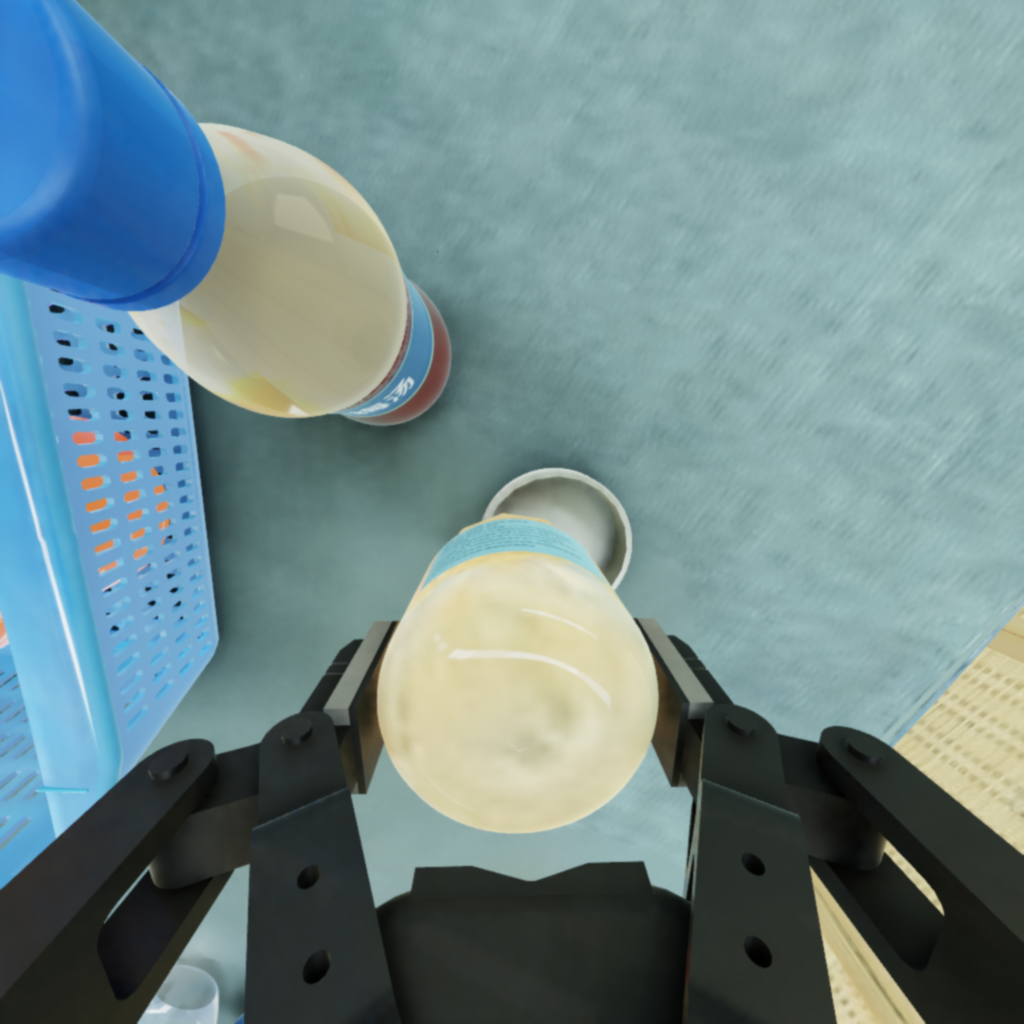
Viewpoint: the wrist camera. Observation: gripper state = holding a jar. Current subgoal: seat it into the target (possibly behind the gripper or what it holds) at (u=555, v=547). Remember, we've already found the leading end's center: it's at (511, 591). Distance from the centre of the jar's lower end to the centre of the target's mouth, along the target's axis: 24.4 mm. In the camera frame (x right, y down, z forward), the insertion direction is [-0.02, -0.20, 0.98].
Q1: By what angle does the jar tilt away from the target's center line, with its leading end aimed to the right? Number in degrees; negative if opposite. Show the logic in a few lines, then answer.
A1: Leading end at (511, 591)
50 mm back along its center line: (516, 664)
If it were straight, that would be at (515, 663)
The difference has a component of 0.7 px to the right
At about 3.65 px/mm, that's 0.7 / 3.65 = 0.2 mm
Its tail end leans asin(0.2 / 50) = 0° that way
Answer: 0
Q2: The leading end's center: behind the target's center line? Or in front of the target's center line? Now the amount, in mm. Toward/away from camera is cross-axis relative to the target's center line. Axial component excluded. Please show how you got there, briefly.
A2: Leading end at (511, 591), target at (555, 547)
Gap along the axis ≈ 24.4 mm
Pushed straight in, it lands at (511, 569)
Its miss has a component of 12.3 px away from the viewer
Scale that way ≈ 2.11 px/mm
Offset = 12.3 / 2.11 = 5.8 mm
Answer: behind, 5.8 mm
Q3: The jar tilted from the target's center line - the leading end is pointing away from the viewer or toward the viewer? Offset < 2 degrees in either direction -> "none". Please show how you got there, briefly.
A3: If it were straight, the jar would be seen about 23° from end-on
It's seen about 23° from end-on
Its tail end leans 23 - 23 = 0°
Answer: none
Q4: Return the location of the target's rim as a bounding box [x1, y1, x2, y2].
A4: [483, 476, 626, 614]
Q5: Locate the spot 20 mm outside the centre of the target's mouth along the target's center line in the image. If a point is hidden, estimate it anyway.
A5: (561, 562)
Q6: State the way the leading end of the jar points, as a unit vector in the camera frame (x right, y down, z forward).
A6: [-0.02, -0.21, 0.98]
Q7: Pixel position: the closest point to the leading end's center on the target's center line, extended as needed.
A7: (562, 565)
